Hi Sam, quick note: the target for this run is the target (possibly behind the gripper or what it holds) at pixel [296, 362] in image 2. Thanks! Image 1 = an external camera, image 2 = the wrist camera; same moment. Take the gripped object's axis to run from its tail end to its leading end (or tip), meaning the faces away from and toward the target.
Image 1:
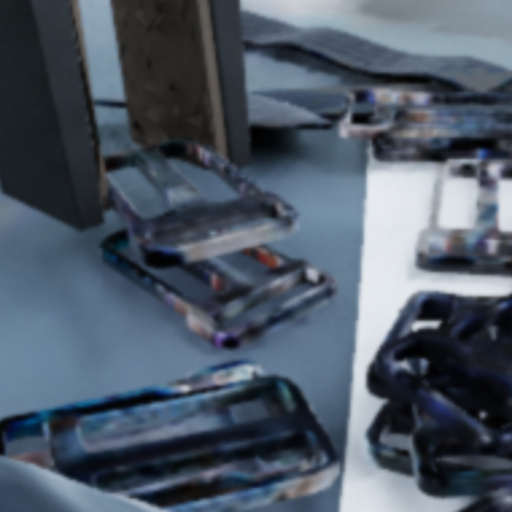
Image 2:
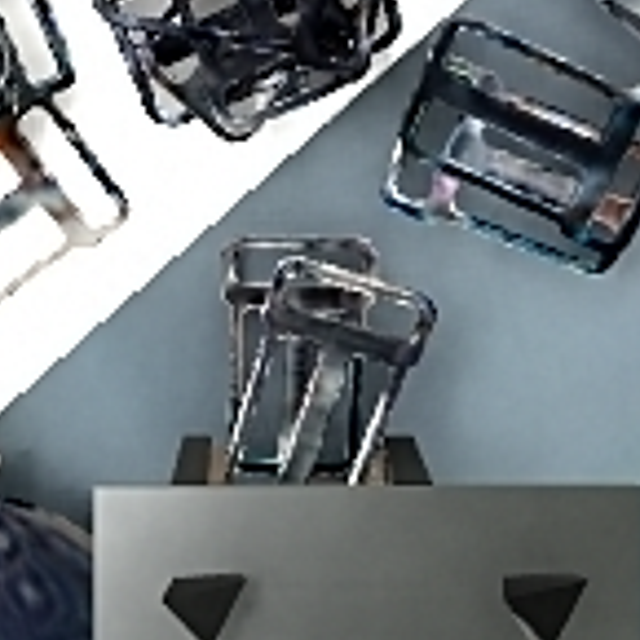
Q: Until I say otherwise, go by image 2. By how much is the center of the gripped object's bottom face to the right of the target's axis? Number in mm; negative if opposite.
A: +2.4
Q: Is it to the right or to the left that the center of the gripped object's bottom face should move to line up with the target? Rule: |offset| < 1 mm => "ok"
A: Left
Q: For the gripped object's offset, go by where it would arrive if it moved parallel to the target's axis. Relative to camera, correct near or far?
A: Near
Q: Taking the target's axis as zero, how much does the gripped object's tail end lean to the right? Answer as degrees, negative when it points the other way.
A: 0
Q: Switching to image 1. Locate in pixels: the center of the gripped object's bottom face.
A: (181, 201)
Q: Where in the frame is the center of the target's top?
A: (208, 261)
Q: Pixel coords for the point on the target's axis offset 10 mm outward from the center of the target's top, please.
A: (204, 201)
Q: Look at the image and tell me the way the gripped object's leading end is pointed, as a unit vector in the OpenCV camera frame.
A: [0.12, 0.94, 0.32]
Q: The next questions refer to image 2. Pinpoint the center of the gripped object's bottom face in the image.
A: (319, 398)
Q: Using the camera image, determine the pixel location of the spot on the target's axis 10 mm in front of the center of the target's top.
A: (299, 384)
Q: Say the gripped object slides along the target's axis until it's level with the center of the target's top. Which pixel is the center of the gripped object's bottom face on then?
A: (315, 375)
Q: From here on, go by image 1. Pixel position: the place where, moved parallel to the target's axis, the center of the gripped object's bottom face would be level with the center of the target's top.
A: (185, 263)
